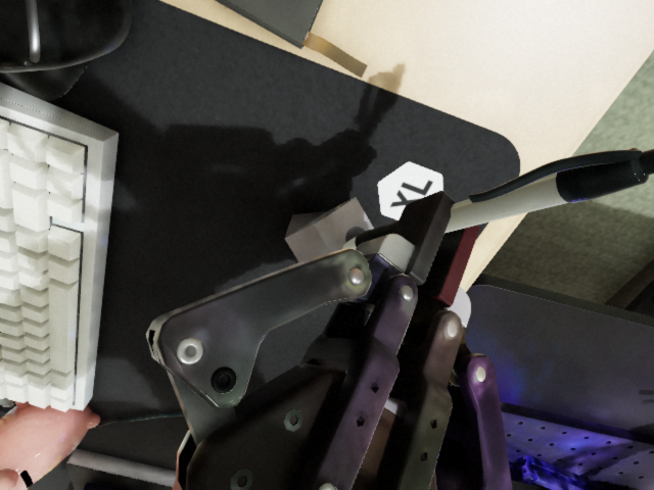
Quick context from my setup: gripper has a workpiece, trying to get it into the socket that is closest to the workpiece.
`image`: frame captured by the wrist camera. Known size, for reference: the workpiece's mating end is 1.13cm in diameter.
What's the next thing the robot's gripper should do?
Shift the workpiece 0.0113 m to the far side. Then slide it straight in.
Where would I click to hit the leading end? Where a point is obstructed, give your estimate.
(345, 248)
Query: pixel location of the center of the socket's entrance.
(357, 240)
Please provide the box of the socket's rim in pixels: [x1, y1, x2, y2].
[345, 226, 369, 255]
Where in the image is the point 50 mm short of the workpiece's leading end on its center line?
(407, 230)
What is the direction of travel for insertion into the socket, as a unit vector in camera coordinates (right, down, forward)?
[-0.51, 0.19, 0.84]
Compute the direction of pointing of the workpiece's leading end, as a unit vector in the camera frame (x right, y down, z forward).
[-0.49, 0.16, 0.85]
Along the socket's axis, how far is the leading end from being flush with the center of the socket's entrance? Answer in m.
0.0019 m
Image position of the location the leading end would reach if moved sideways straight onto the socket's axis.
(359, 240)
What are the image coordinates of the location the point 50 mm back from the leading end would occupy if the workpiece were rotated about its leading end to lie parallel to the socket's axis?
(408, 227)
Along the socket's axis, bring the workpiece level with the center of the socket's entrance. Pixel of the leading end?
(343, 248)
